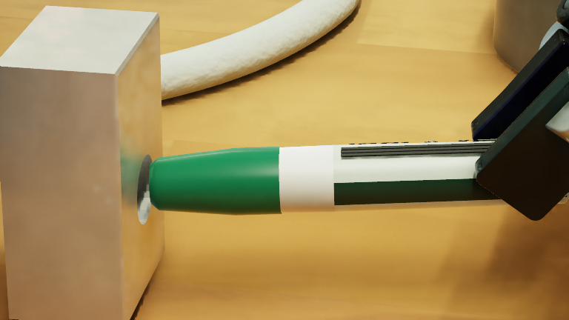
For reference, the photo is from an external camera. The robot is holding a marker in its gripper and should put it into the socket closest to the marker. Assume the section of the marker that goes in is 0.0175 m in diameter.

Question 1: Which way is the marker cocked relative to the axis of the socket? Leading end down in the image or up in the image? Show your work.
Leading end at (151, 184)
50 mm back along its center line: (341, 179)
If it were straight, that would be at (340, 198)
The difference has a component of 18.9 px up in the image
At about 3.84 px/mm, that's 18.9 / 3.84 = 4.9 mm
Its rear end leans asin(4.9 / 50) = 6° that way, so its leading end points down in the image
Final answer: down
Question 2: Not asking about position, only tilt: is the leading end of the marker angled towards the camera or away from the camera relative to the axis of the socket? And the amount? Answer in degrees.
towards, 6°
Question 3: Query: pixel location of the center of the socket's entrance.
(145, 189)
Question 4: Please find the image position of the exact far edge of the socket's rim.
(153, 189)
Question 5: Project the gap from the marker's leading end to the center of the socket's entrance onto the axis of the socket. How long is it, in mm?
1.7 mm
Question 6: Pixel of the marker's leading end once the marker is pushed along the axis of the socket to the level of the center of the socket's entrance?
(145, 183)
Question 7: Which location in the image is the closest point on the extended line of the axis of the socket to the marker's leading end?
(151, 189)
